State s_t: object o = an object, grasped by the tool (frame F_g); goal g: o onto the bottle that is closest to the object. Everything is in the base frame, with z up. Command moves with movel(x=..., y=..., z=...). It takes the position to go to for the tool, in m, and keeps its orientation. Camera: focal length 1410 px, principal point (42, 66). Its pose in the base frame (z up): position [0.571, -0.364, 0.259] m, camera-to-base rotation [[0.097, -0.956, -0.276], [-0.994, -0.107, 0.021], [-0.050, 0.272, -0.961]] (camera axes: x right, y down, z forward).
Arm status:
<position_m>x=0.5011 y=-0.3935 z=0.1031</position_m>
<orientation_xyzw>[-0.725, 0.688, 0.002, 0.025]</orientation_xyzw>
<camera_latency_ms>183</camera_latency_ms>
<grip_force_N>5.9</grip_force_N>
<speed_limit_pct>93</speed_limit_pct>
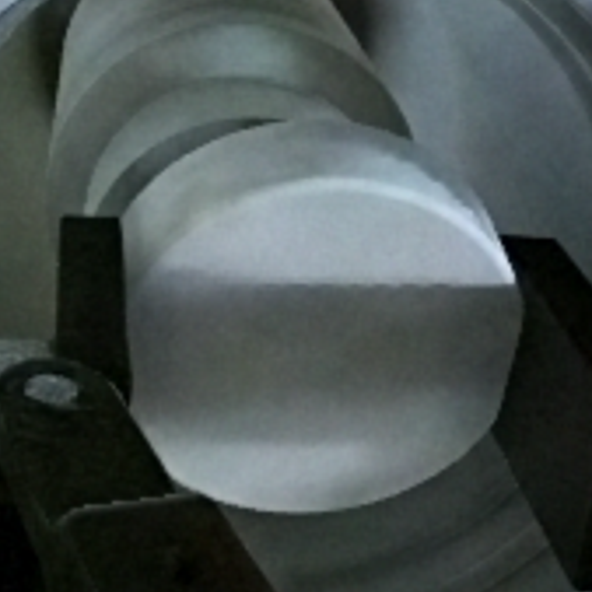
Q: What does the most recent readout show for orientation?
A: [-0.725, 0.688, 0.002, 0.025]
